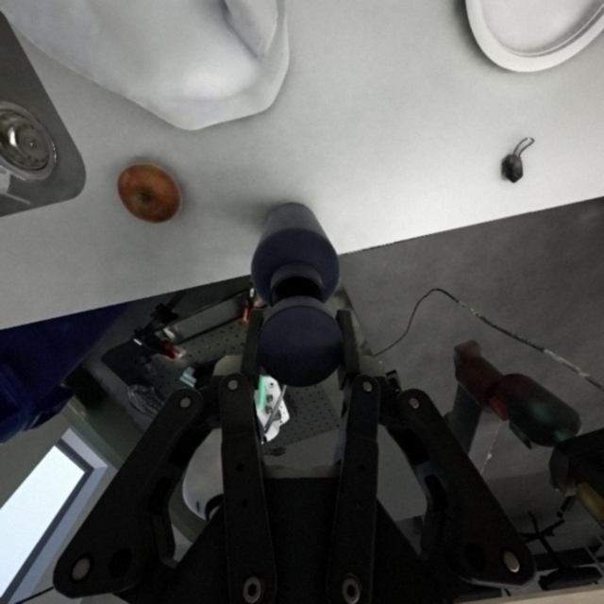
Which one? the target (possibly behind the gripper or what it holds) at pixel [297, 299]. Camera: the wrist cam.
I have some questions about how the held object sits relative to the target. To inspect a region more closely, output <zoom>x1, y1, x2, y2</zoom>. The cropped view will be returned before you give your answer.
<zoom>230, 240, 380, 390</zoom>
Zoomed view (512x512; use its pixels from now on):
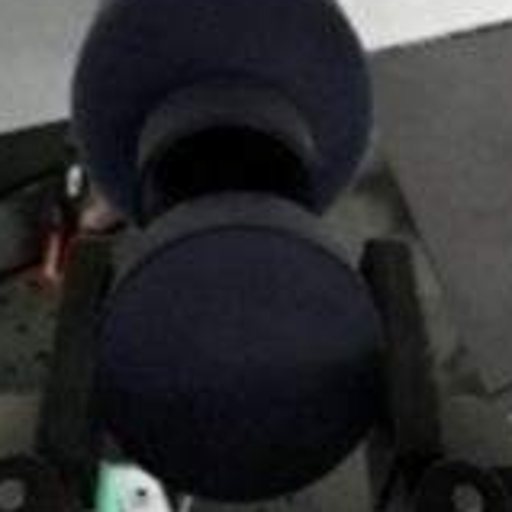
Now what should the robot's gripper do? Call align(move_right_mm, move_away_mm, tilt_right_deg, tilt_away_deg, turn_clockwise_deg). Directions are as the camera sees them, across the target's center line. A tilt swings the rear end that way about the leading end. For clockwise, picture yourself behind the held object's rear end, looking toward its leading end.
align(-0.1, -8.6, 0, 16, 0)
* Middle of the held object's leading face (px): (236, 311)
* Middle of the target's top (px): (228, 203)
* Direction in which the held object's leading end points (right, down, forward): [-0.03, -0.21, 0.98]
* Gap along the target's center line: 23.8 mm
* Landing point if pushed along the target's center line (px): (231, 241)
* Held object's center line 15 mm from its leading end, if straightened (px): (240, 365)
